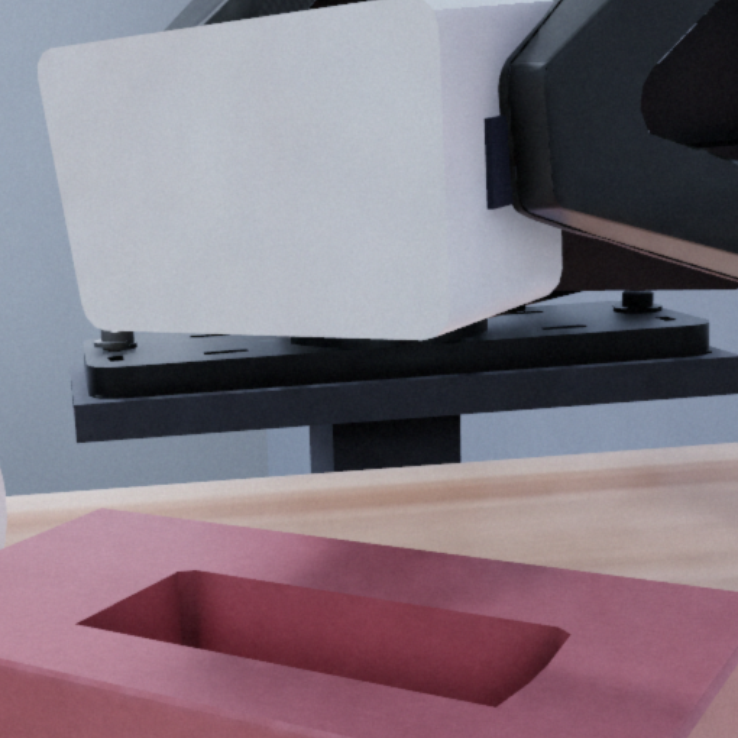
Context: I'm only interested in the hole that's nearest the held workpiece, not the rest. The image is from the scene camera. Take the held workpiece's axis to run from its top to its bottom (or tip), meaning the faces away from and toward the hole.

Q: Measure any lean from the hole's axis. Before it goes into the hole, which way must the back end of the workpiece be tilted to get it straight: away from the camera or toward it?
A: The back end must be tilted 3° away from the camera.
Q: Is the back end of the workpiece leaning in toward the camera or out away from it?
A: toward
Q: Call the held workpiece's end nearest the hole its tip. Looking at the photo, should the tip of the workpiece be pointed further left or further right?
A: It should be pointed further left.
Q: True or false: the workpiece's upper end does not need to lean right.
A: false
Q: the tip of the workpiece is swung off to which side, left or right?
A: right
